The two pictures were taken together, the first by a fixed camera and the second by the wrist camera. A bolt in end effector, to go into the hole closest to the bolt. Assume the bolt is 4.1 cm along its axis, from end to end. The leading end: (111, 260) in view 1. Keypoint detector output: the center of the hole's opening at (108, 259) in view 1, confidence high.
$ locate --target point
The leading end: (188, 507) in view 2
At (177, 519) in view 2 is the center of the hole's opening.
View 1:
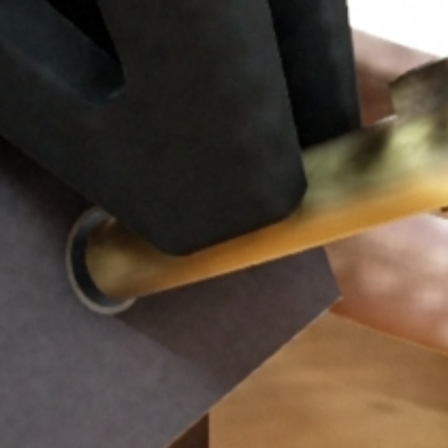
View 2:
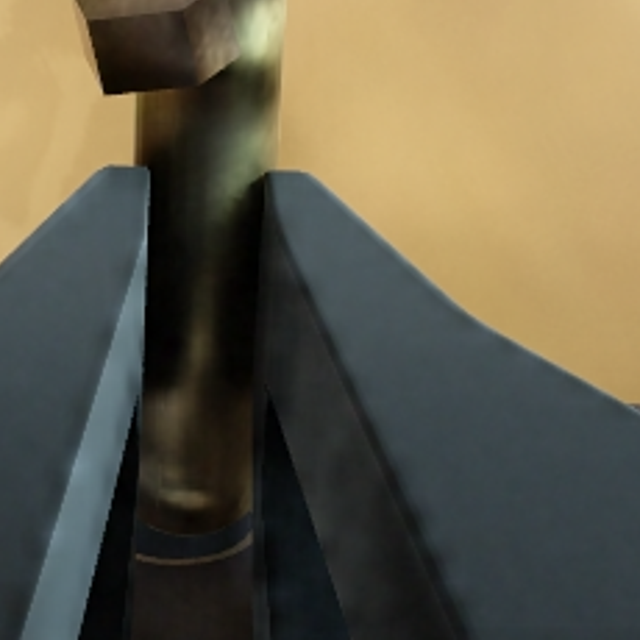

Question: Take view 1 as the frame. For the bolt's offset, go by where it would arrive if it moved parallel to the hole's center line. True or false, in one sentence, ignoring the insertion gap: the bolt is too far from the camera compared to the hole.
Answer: False, it is not too far from the camera.

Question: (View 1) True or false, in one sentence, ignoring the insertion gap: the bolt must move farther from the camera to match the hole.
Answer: True, it must move farther from the camera.

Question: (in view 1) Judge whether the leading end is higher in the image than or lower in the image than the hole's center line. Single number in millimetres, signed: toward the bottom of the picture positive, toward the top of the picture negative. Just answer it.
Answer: +0.2

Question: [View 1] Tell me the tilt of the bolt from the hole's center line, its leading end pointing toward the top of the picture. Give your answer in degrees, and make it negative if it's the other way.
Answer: -4

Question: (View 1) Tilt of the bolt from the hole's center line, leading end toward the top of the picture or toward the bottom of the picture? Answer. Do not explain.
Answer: Down

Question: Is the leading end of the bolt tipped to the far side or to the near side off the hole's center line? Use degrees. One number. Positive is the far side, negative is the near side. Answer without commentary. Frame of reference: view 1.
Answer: +2

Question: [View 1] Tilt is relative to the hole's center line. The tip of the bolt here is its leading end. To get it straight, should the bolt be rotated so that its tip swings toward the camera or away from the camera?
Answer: Toward the camera

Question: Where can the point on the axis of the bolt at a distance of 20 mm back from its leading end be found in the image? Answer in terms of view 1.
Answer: (278, 206)

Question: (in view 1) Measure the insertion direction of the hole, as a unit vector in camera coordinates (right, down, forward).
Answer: [-0.77, 0.13, 0.62]

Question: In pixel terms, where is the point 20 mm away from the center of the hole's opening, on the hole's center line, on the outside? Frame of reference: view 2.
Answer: (179, 248)

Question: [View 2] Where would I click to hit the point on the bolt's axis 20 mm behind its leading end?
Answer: (194, 249)

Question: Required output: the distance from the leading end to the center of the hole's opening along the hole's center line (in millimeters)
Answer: 1.0

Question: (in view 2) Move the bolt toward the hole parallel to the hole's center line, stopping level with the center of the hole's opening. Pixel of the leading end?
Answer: (188, 519)

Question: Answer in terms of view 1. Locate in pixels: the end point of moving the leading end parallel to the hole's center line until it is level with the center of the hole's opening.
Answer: (103, 262)
